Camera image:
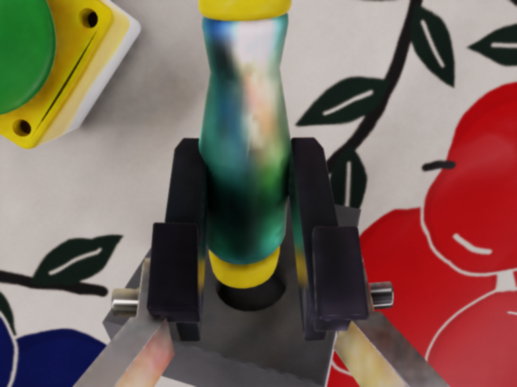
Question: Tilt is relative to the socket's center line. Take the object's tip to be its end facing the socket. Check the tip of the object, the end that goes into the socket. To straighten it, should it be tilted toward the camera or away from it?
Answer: Away from it
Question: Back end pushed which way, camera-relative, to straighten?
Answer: Toward the camera.
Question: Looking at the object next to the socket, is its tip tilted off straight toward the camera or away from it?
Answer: Its tip is tilted off toward the camera.
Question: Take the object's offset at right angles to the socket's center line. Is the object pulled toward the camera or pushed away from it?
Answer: pulled
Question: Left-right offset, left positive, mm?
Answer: 2 mm
